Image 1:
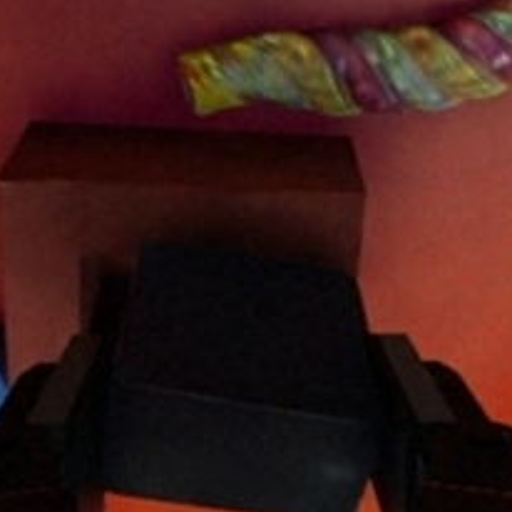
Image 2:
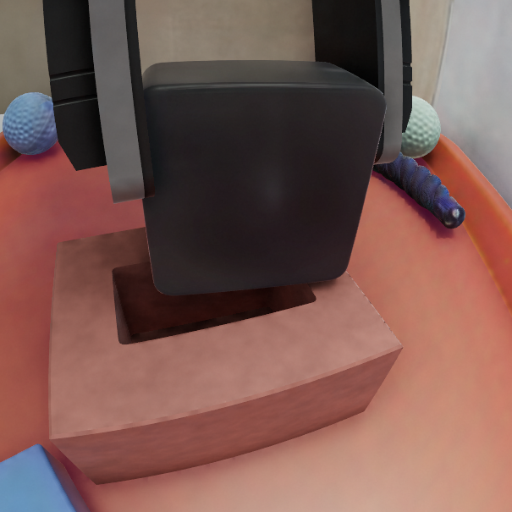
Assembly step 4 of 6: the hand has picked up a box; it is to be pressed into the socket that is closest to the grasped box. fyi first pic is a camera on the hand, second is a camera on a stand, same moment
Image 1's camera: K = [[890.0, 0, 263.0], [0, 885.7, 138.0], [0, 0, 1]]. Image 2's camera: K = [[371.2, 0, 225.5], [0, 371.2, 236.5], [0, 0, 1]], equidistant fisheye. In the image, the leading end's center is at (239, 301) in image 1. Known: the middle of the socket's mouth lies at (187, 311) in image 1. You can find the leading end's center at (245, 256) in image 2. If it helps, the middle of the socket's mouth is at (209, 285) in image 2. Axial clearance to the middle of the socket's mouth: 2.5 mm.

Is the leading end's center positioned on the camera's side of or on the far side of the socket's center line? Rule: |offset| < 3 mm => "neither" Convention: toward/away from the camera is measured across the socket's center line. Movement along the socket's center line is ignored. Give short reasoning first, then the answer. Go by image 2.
Image 2: leading end at (245, 256), socket at (209, 285)
Image 1: leading end at (239, 301), socket at (187, 311)
Let g be the gap along the axis, d the offset away from image 2's camera, and s the offset to the right in image 2
s ≈ 8.3 mm
In image 2 it looks 6.3 mm out along the axis: 0.71 g + 0.7 d - 0.05 s = 6.3
In image 1 it looks -2.8 mm out along the axis: 0.55 g - 0.81 d + 0.19 s = -2.8
Solving: g = 2.5 mm, d = 7.1 mm
Final answer: far side
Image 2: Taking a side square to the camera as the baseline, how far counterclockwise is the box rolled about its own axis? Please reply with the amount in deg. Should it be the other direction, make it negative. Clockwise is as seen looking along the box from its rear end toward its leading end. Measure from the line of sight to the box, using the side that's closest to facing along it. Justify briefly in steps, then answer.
Across its leading end, its midline runs from (159, 263) to (325, 249)
Square to the camera, that would run from (161, 250) to (330, 262)
So it's rolled about 13° counterclockwise
Final answer: 13
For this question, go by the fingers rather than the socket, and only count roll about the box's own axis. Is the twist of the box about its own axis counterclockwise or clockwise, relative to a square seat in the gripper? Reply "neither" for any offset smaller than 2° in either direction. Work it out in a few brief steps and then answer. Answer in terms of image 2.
Across its leading end, its midline runs from (159, 263) to (325, 249)
Square in the fingers, that would run from (161, 274) to (319, 240)
So it's rolled about 11° clockwise
Final answer: clockwise
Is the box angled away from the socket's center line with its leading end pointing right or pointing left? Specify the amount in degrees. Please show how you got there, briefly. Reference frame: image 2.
Leading end at (245, 256)
30 mm back along its center line: (253, 136)
If it were straight, that would be at (250, 135)
The difference has a component of 2.9 px right
At about 5.26 px/mm, that's 2.9 / 5.26 = 0.6 mm
Its rear end leans asin(0.6 / 30) = 1° that way, so its leading end points left
Final answer: left, 1°
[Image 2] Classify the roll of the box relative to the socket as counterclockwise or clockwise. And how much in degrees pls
clockwise, 8°
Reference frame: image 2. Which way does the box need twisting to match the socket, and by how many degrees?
Counterclockwise, 8°
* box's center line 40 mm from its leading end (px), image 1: (240, 446)
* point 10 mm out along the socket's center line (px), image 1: (184, 340)
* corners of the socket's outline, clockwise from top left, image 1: (77, 253), (299, 263), (291, 364), (80, 356)
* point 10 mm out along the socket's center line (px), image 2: (208, 250)
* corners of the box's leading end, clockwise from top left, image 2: (159, 234), (311, 223), (342, 281), (160, 299)
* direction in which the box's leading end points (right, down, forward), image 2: [-0.02, 0.79, 0.61]
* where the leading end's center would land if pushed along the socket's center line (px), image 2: (245, 264)
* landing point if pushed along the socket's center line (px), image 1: (239, 295)
